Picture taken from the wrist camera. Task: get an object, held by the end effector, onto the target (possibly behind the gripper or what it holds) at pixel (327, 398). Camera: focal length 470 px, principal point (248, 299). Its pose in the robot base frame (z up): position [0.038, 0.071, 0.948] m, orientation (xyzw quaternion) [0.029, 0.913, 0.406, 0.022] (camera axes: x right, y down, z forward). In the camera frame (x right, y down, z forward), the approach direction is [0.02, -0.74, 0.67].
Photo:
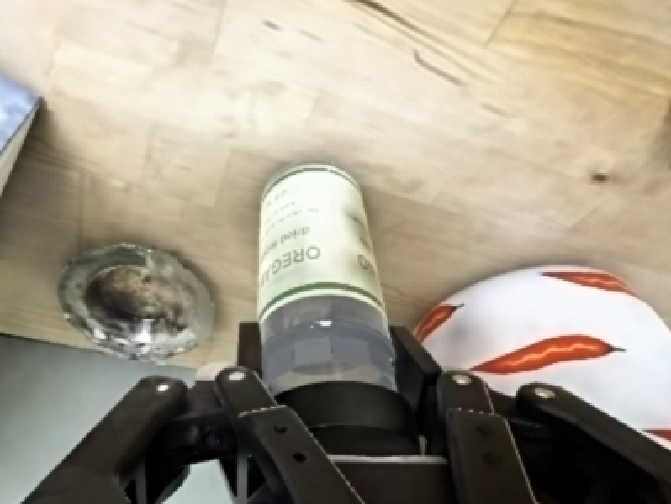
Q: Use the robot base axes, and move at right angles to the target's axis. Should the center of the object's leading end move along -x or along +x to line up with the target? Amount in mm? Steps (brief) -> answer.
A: Move right ≈ -0.3 mm, along [-0.99, -0.11, 0.00]
Move to the far side ≈ -3.5 mm, along [-0.11, 0.99, 0.00]
x: -0.3 × -0.99 + -3.5 × -0.11 = 0.7 mm
So: 0.7 mm +x
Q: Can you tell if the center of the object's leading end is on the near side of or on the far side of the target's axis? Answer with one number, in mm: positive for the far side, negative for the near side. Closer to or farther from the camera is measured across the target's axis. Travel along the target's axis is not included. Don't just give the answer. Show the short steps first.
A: Leading end at (331, 422), target at (327, 398)
Gap along the axis ≈ 6.7 mm
Pushed straight on, it lands at (329, 403)
Its miss has a component of 5.4 px to the far side
Scale that way ≈ 1.55 px/mm
Offset = 5.4 / 1.55 = 3.5 mm
So: +3.5
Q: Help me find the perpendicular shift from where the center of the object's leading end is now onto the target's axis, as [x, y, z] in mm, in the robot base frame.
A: [0.7, -3.4, 0.0]
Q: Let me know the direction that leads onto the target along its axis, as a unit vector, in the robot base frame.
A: [0.00, 0.00, -1.00]
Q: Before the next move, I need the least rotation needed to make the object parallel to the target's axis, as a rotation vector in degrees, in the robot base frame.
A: [1, 1, 0]
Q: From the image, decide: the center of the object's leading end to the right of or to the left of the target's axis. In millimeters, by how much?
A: 0.3 mm right
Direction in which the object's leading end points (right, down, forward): [0.00, -0.75, 0.66]
